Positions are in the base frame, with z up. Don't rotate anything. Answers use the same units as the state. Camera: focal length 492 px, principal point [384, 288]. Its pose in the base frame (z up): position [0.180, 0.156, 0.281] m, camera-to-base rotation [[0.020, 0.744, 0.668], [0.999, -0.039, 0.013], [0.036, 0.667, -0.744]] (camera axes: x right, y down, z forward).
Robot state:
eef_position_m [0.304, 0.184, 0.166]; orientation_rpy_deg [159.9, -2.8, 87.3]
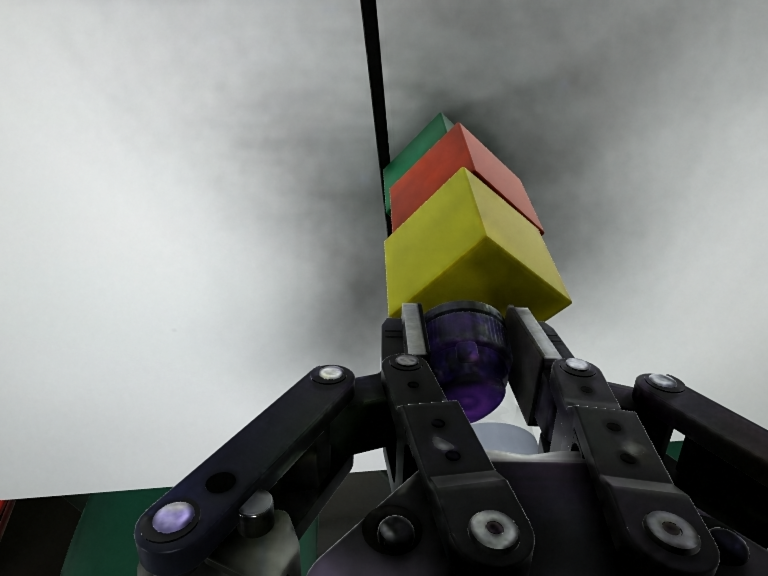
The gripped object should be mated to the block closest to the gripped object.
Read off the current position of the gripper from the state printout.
[0.304, 0.184, 0.166]
